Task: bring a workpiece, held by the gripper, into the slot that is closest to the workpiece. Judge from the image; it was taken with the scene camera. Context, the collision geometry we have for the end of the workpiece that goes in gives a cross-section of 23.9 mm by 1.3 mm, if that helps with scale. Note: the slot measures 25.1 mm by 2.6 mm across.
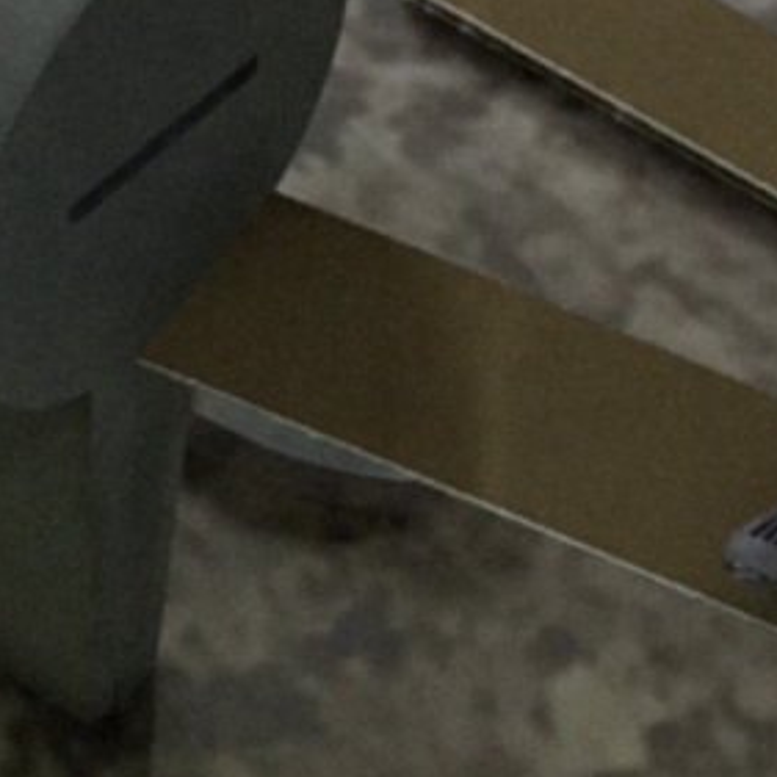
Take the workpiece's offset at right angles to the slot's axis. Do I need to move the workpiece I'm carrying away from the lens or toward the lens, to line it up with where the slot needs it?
I need to move it toward the lens.
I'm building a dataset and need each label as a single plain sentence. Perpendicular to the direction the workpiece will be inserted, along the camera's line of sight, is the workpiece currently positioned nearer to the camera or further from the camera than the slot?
It is positioned further from the camera.
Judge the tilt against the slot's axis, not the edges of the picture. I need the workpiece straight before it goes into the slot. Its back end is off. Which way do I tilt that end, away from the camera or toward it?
Toward the camera.
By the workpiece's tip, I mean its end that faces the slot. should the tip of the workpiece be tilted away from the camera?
yes
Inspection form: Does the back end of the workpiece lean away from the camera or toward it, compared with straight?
The back end leans 6° away from the camera.
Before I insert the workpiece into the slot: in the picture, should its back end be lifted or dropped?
Dropped
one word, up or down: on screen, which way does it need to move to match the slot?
up
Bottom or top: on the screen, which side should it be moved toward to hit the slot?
top
